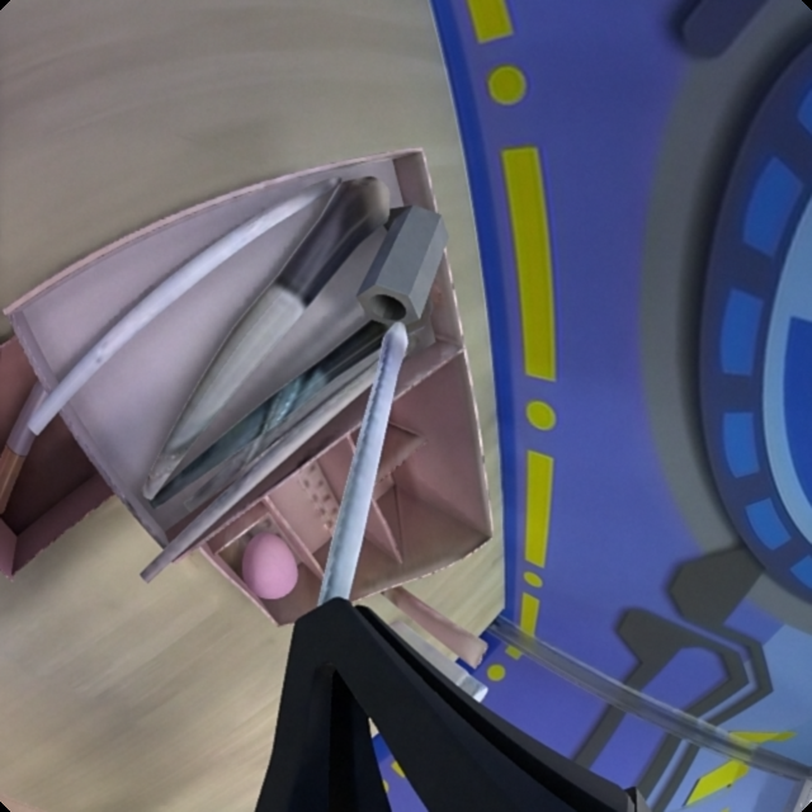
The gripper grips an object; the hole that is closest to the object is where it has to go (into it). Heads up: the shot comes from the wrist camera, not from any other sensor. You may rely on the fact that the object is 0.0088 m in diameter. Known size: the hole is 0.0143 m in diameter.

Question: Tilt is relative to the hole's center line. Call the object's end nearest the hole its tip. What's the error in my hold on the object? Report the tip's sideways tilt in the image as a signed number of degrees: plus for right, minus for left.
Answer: -4°
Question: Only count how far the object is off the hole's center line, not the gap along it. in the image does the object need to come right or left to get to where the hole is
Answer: left
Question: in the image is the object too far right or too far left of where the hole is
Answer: too far right
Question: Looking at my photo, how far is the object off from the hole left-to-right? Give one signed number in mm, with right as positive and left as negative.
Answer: +6.4 mm
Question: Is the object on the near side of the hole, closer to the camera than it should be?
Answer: No
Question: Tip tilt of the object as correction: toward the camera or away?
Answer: As correction, the tip should be tilted 13° toward the camera.
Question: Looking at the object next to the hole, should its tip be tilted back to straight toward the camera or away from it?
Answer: Its tip should be tilted back toward the camera.
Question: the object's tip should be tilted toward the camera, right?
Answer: yes
